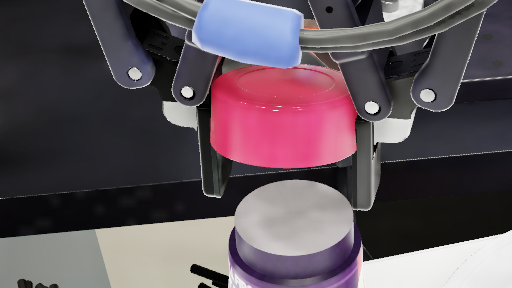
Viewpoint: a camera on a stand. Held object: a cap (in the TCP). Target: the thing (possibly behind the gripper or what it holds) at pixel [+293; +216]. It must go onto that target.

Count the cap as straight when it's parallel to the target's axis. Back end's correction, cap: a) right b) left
b

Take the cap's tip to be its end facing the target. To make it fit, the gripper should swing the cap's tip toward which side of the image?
Right

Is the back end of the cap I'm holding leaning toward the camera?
No.

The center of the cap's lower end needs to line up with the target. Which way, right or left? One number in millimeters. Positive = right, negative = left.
+1.8

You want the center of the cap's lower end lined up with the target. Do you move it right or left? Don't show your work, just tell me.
Right

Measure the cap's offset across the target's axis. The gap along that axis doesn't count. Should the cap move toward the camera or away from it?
away

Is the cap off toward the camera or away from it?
toward

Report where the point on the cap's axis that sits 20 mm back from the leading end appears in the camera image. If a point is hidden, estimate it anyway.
x=285, y=85

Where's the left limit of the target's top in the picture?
x=233, y=219

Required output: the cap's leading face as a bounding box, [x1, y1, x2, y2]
[210, 117, 359, 168]

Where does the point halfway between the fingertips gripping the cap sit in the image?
x=292, y=195

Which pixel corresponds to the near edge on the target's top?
x=295, y=255

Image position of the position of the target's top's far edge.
x=292, y=179

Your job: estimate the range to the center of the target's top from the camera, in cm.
51.9 cm

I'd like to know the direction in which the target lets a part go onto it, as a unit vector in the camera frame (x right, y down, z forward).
[0.05, 0.80, 0.59]

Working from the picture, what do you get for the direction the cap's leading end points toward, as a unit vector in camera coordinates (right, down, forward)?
[0.00, 0.94, 0.34]

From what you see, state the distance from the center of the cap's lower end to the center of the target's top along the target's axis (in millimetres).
33.9 mm

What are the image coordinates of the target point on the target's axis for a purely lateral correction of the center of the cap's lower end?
x=290, y=139

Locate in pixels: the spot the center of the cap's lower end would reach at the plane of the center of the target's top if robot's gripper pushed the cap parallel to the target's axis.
x=288, y=219

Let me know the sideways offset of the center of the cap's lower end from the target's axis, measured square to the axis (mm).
2.3 mm
